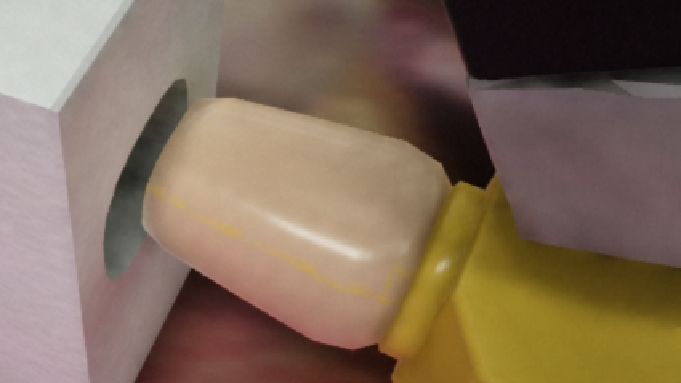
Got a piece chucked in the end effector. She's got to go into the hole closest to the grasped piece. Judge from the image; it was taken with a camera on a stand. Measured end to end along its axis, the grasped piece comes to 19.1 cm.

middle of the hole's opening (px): [148, 180]
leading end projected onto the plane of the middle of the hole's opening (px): [161, 159]
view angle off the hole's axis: 76°
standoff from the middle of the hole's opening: 0.8 mm
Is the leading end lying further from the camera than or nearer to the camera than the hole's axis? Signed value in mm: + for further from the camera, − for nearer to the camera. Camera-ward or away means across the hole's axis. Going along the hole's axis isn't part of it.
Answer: 3.1
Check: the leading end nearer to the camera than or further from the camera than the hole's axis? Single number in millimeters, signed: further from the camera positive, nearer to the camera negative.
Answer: 3.1
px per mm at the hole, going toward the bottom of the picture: 7.3
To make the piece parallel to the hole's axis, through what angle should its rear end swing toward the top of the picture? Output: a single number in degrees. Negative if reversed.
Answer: 4
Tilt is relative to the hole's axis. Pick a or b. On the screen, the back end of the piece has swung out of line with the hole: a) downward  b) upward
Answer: a
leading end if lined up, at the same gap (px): [153, 182]
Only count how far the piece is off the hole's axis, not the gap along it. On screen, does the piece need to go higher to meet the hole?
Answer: No
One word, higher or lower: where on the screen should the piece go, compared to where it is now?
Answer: lower
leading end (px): [166, 161]
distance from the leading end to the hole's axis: 4.6 mm
